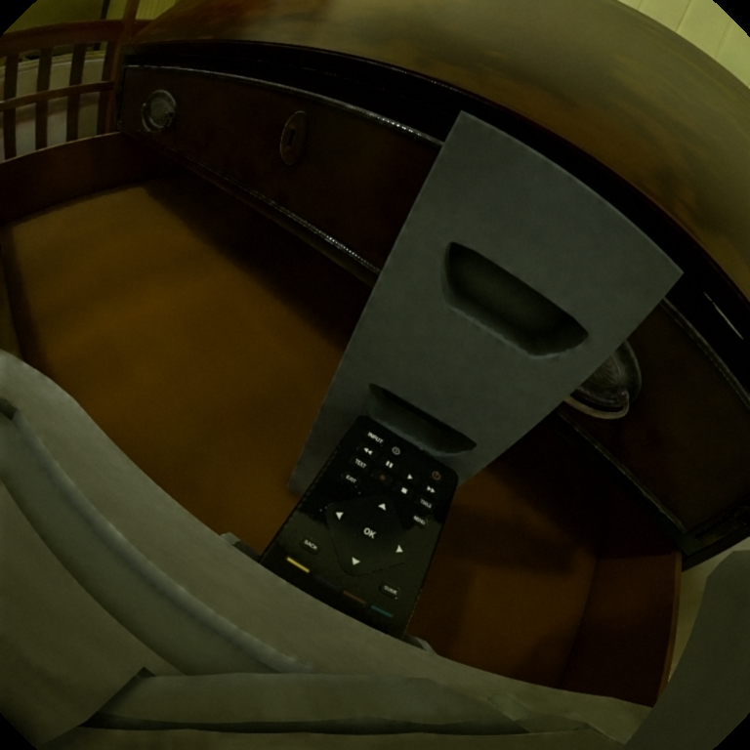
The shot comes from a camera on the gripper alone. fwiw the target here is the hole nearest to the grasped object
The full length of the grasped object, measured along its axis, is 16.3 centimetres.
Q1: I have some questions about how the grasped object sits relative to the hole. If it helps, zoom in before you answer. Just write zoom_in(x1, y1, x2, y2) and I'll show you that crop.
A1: zoom_in(210, 310, 560, 660)
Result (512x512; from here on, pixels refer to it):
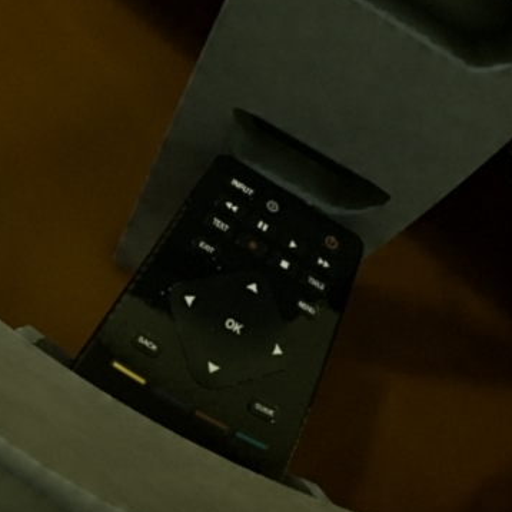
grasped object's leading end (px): (282, 210)
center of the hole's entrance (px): (300, 171)
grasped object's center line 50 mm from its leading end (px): (219, 336)
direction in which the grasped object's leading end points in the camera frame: [0.38, -0.52, 0.77]
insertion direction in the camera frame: [0.35, -0.59, 0.73]
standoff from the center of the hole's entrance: 7 mm
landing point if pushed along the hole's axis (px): (288, 195)
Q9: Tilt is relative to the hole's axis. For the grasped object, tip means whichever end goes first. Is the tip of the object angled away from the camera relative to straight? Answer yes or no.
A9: yes
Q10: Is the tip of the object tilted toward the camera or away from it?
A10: away
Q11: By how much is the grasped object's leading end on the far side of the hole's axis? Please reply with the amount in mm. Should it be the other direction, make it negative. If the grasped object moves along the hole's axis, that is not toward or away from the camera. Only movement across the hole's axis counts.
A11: +14
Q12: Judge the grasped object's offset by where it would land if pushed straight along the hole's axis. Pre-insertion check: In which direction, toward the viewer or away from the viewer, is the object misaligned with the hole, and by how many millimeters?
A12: Away from the viewer, 14 mm
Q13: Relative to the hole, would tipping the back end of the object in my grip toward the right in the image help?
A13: Yes
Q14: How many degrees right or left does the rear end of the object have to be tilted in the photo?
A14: 3° right.
